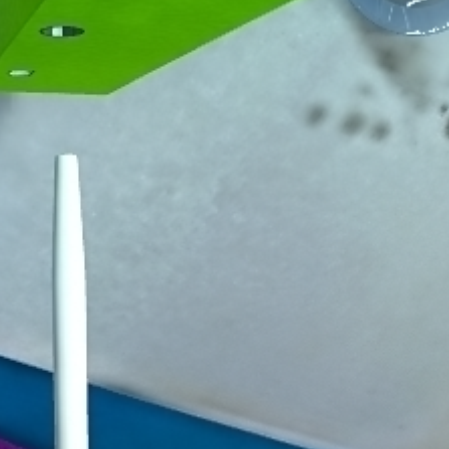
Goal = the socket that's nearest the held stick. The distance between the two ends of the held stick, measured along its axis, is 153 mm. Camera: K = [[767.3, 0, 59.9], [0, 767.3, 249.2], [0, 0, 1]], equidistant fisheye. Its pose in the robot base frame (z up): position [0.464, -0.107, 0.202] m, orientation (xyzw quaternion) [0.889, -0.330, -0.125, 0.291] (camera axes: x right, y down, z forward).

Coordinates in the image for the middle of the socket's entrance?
(62, 31)
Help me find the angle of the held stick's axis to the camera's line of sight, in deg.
82
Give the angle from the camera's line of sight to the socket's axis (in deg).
76
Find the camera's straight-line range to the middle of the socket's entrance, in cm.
11.2 cm
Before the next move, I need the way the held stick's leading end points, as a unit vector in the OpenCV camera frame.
[-0.02, -1.00, 0.02]
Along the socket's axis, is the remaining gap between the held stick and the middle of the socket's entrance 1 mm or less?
No
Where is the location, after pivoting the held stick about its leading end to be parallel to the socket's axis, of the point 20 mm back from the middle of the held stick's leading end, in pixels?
(66, 289)
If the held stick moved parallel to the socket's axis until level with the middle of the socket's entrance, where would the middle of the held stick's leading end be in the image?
(65, 36)
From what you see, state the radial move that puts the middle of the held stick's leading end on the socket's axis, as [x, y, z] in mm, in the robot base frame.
[0.9, 1.7, 2.7]
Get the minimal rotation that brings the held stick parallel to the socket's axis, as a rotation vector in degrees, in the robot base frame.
[2, -3, -1]
